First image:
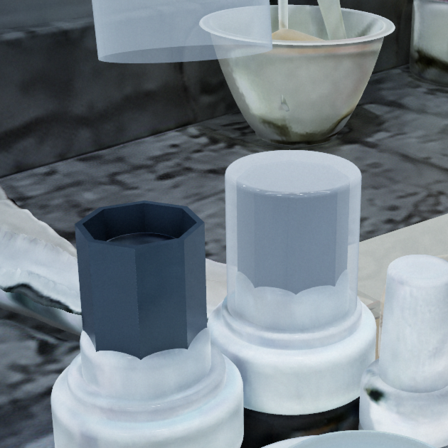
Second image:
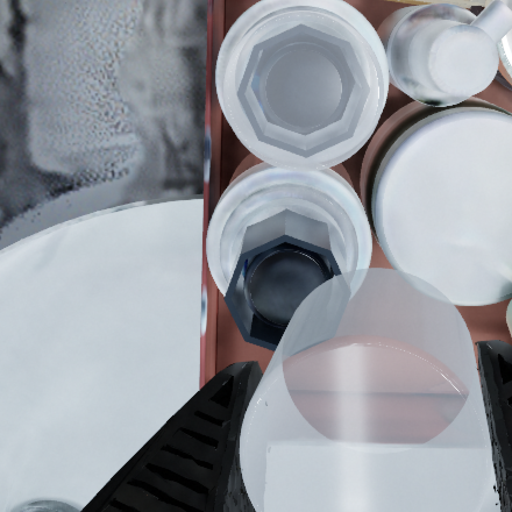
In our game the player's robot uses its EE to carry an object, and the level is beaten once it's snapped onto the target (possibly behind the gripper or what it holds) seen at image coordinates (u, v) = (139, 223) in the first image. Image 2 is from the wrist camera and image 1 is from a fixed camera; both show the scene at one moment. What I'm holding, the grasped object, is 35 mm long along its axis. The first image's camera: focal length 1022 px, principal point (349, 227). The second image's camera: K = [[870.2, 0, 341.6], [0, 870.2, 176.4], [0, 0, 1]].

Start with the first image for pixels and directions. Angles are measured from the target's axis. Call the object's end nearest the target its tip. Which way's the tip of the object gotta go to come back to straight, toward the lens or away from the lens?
Away
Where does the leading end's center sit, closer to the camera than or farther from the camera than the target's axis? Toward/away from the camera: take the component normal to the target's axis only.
closer
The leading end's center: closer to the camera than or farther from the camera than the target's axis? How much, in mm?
11.0 mm closer
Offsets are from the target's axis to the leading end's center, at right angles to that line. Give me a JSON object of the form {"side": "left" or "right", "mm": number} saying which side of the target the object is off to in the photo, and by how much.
{"side": "right", "mm": 10.1}
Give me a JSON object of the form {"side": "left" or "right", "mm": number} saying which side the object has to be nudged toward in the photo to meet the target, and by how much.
{"side": "left", "mm": 10.1}
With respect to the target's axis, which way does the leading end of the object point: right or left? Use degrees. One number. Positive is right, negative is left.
3
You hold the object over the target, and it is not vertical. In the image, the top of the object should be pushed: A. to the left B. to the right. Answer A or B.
B
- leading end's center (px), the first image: (186, 53)
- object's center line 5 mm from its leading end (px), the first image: (183, 25)
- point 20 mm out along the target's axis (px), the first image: (134, 128)
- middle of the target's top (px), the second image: (287, 296)
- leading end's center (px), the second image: (377, 362)
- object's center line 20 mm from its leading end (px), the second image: (370, 411)
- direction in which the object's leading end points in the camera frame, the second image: [0.09, -0.13, 0.99]
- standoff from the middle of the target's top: 37.4 mm
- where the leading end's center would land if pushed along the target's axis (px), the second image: (360, 291)
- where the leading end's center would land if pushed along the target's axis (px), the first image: (192, 242)
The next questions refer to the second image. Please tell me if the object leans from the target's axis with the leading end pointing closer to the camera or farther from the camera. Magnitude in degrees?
3° farther
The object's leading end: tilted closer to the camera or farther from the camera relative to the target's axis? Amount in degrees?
3° farther
